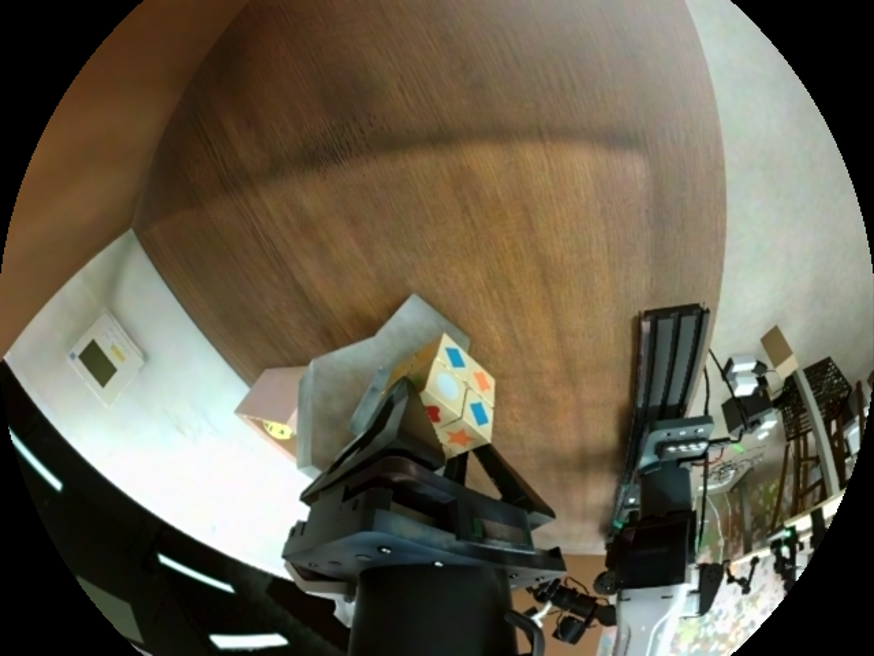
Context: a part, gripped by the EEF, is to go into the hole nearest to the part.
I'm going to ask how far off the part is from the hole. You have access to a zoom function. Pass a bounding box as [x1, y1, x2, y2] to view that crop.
[280, 310, 510, 540]
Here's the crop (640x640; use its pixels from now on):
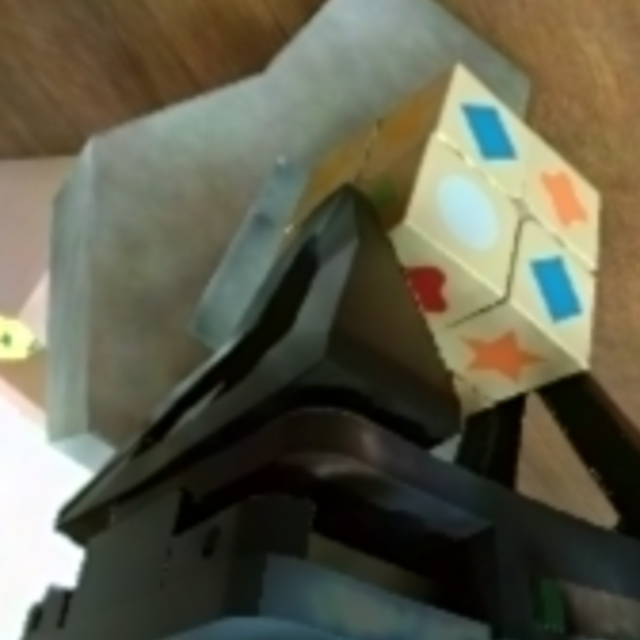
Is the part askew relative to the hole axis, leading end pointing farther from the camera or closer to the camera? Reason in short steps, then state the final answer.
If it were straight, the part would be seen about 34° from end-on
It's seen about 46° from end-on
Its tail end leans 46 - 34 = 12° farther from the camera, so its leading end points closer to the camera
Answer: closer
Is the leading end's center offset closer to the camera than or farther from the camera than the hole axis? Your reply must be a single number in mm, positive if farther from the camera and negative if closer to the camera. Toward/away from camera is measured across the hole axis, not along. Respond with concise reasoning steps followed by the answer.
Leading end at (362, 295), hole at (324, 297)
Gap along the axis ≈ 8.4 mm
Pushed straight in, it lands at (344, 303)
Its miss has a component of 16.0 px farther from the camera
Scale that way ≈ 3.51 px/mm
Offset = 16.0 / 3.51 = 4.6 mm
Answer: 4.6
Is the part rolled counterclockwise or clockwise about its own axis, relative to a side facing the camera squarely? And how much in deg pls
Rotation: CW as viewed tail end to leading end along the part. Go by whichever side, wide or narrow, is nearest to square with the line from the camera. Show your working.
Across its leading end, its midline runs from (282, 233) to (436, 350)
Square to the camera, that would run from (312, 203) to (413, 386)
So it's rolled about 33° counterclockwise
Answer: counterclockwise, 33 degrees
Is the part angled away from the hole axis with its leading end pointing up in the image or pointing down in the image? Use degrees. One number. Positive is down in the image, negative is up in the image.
2
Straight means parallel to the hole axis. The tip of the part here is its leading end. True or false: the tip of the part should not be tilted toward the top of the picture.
False
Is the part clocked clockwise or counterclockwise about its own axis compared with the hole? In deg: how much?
clockwise, 1 degree
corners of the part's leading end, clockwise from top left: (314, 162), (453, 276), (416, 434), (245, 317)
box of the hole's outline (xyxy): [183, 154, 440, 443]
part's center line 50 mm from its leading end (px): (522, 207)
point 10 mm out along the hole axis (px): (344, 287)
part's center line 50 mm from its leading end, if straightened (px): (495, 232)
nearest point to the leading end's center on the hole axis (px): (341, 289)
